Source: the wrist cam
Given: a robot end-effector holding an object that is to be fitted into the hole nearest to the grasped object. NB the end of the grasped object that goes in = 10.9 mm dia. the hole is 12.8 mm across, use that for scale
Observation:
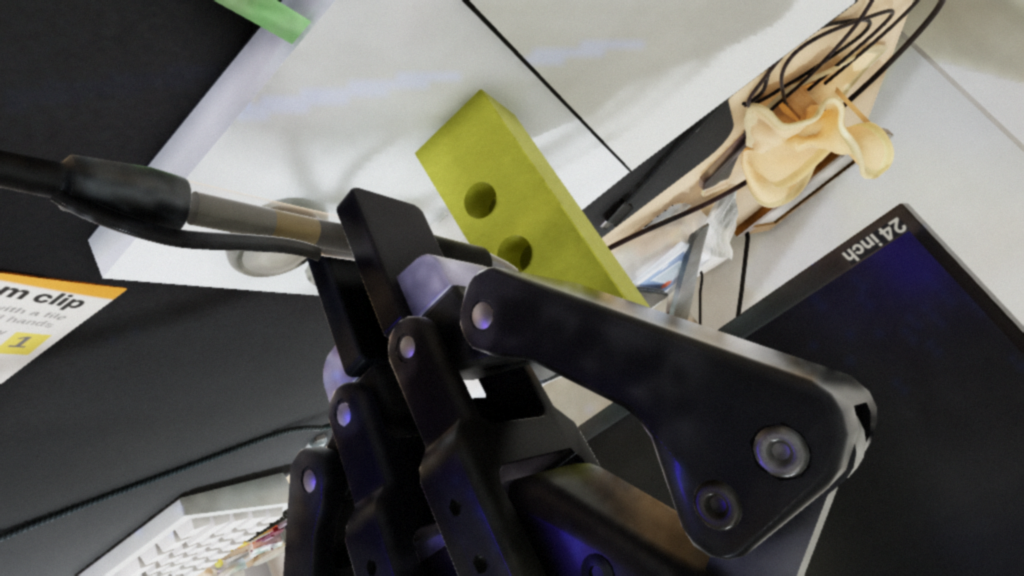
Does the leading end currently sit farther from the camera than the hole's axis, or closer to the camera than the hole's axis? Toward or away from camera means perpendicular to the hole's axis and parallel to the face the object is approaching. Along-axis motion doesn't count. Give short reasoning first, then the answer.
Leading end at [514, 273], hole at [514, 254]
Gap along the axis ≈ 2.0 mm
Pushed straight in, it lands at [517, 273]
Its miss has a component of 7.4 px closer to the camera
Scale that way ≈ 2.71 px/mm
Offset = 7.4 / 2.71 = 2.7 mm
Answer: closer

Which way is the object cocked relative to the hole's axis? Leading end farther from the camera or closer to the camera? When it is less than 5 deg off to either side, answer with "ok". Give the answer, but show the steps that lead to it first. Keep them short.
If it were straight, the object would be seen about 27° from end-on
It's seen about 39° from end-on
Its tail end leans 39 - 27 = 12° farther from the camera, so its leading end points closer to the camera
Answer: closer

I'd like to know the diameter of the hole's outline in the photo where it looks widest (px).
39

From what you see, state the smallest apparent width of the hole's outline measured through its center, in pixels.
34

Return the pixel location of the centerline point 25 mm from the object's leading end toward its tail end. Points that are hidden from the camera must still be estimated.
[461, 262]

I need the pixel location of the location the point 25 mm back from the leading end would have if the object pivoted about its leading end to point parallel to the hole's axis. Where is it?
[475, 265]

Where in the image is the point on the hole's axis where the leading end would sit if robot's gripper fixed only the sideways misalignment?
[511, 253]
